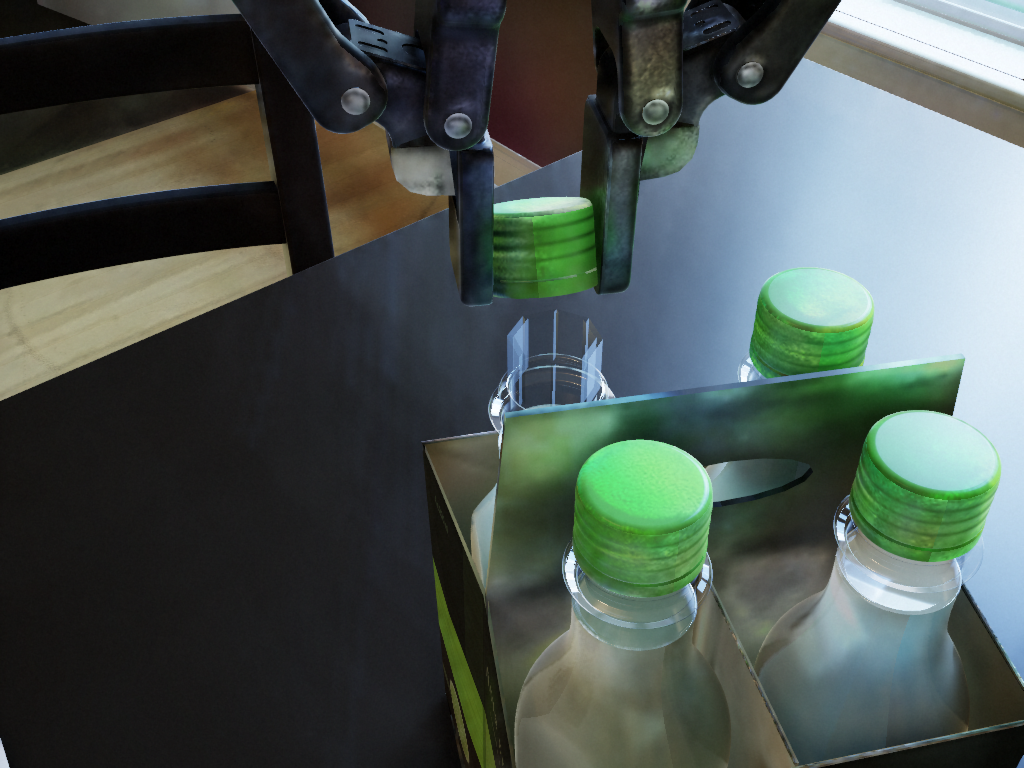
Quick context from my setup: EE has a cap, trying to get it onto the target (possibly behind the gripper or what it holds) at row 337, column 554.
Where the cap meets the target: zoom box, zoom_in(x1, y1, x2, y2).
zoom_in(430, 200, 700, 470)
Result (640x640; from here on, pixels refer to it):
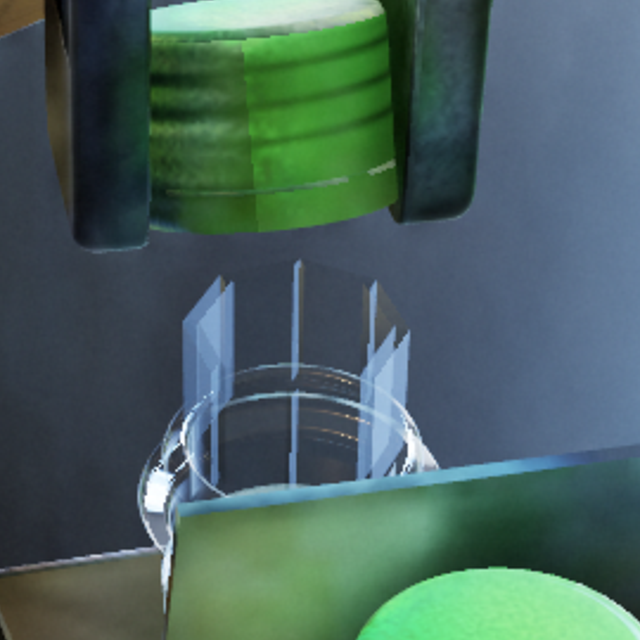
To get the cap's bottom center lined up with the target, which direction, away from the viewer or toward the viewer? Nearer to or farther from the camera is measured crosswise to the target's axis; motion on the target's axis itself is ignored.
toward
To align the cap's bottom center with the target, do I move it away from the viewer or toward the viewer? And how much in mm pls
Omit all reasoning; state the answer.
8 mm toward
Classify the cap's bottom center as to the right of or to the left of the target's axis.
left
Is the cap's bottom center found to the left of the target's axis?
yes
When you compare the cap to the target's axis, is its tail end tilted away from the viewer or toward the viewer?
away
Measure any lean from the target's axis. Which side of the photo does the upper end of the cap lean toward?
The left.
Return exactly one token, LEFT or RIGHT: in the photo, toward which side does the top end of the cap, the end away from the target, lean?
LEFT
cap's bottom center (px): (264, 203)
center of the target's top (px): (295, 325)
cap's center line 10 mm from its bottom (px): (255, 95)
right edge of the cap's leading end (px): (405, 191)
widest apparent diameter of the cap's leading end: 281 px
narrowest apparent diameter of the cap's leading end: 55 px
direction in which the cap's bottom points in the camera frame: [0.09, 0.96, 0.28]
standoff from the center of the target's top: 8 mm
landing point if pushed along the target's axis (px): (264, 273)
